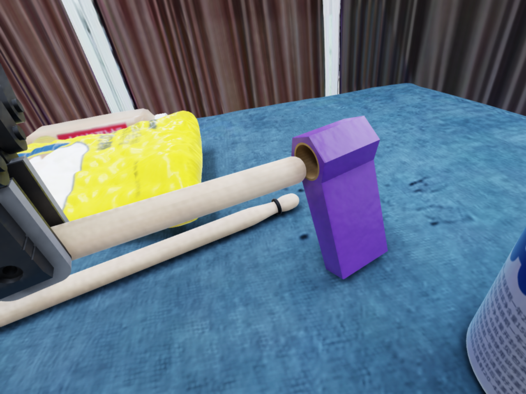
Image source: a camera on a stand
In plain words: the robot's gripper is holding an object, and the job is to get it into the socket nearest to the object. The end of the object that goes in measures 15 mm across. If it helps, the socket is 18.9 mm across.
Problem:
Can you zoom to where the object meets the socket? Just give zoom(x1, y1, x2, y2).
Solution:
zoom(220, 100, 360, 240)
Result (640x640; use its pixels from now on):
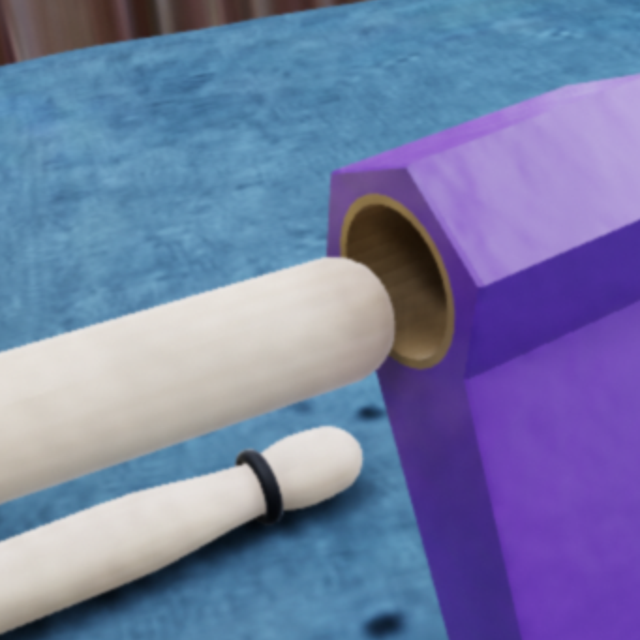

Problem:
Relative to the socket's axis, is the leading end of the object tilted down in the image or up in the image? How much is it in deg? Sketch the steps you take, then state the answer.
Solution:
Leading end at [373, 309]
30 mm back along its center line: [150, 379]
If it were straight, that would be at [154, 401]
The difference has a component of 21.5 px up in the image
At about 9.14 px/mm, that's 21.5 / 9.14 = 2.4 mm
Its back end leans asin(2.4 / 30) = 5° that way, so its leading end points down in the image
Answer: 5 degrees down

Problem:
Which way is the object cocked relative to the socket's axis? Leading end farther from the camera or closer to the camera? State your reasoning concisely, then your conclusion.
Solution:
If it were straight, the object would be seen about 59° from end-on
It's seen about 57° from end-on
Its back end leans 59 - 57 = 2° closer to the camera, so its leading end points farther from the camera
Answer: Farther

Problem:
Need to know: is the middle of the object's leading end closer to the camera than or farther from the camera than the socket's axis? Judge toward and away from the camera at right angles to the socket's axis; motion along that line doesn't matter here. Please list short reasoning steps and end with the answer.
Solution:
Leading end at [373, 309], socket at [394, 283]
Gap along the axis ≈ 1.7 mm
Pushed straight in, it lands at [385, 304]
Its miss has a component of 16.6 px farther from the camera
Scale that way ≈ 4.52 px/mm
Offset = 16.6 / 4.52 = 3.7 mm
Answer: Farther

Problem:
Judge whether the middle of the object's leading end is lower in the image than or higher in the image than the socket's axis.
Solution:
Lower

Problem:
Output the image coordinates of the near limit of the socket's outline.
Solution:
[437, 264]

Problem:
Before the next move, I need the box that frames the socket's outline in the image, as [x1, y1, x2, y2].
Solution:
[346, 204, 447, 359]

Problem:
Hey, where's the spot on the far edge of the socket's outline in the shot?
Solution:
[356, 299]

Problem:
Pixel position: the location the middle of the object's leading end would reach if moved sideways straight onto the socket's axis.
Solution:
[382, 287]

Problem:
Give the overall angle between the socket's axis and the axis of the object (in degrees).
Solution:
5
